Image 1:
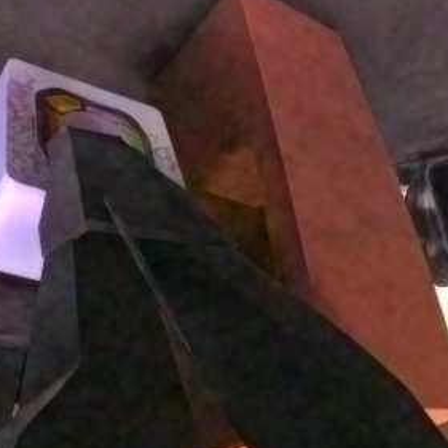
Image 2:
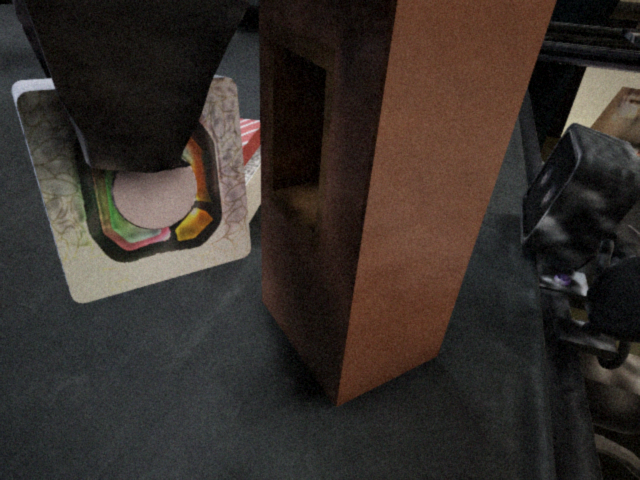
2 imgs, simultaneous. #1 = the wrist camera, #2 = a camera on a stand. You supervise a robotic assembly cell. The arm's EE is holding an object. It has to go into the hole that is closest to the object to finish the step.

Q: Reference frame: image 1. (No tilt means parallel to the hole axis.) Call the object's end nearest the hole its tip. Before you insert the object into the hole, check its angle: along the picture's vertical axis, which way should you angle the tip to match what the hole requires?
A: Down
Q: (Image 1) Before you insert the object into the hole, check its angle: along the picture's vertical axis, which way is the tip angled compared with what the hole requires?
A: Up
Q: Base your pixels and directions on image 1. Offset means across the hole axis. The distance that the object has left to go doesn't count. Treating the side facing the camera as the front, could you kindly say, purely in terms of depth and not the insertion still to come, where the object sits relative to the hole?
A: Behind it
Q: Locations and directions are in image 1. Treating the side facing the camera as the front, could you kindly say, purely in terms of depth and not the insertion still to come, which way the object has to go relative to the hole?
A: Toward the front
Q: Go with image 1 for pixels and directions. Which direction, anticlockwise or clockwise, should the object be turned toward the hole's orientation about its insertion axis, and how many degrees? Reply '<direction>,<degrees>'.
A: clockwise,12
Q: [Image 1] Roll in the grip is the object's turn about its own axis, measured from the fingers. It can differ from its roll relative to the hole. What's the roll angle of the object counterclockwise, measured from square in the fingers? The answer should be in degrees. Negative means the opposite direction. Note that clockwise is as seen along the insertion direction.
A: 6
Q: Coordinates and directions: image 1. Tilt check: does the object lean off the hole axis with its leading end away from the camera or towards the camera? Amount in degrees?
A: 0°
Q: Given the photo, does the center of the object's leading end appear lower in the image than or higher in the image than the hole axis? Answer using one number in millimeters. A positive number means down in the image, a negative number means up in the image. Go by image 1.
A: -1
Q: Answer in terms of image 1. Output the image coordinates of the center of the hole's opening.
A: [227, 227]
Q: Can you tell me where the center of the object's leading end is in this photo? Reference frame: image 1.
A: [152, 200]
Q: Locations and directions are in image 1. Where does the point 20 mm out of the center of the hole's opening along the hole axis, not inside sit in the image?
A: [150, 202]
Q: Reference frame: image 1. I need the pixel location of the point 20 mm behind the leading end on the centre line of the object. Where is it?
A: [66, 176]
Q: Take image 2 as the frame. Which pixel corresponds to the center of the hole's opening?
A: [295, 141]
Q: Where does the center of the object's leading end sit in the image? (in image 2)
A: [224, 162]
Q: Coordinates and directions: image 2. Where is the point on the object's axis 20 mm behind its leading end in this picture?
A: [134, 177]
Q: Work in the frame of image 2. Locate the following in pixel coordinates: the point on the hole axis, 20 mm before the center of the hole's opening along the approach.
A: [217, 155]
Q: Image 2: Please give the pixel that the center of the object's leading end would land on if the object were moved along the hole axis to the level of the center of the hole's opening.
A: [296, 148]
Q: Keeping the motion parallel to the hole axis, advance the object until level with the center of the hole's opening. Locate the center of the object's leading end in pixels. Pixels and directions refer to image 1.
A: [223, 223]
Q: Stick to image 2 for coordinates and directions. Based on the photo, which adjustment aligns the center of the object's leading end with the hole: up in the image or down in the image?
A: Up
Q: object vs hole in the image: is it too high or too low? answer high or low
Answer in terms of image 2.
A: low
